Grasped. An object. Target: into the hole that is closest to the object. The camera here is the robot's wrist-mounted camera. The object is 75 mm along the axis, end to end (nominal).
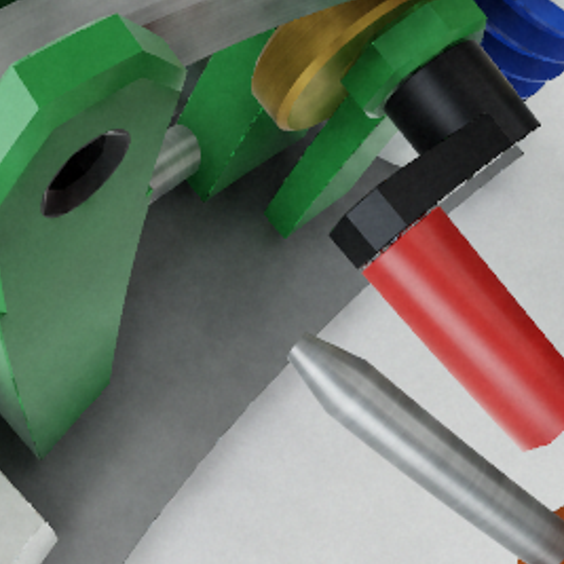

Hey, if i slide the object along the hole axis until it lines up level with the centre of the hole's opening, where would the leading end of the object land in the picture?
(124, 132)

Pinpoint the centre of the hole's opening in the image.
(85, 173)

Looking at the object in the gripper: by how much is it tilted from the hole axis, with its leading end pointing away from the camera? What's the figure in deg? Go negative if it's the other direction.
1.6

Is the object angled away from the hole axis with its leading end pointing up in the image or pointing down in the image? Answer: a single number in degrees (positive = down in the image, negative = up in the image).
7.0

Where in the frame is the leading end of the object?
(296, 344)

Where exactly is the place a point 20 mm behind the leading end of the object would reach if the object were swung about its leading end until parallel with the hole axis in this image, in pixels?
(441, 495)
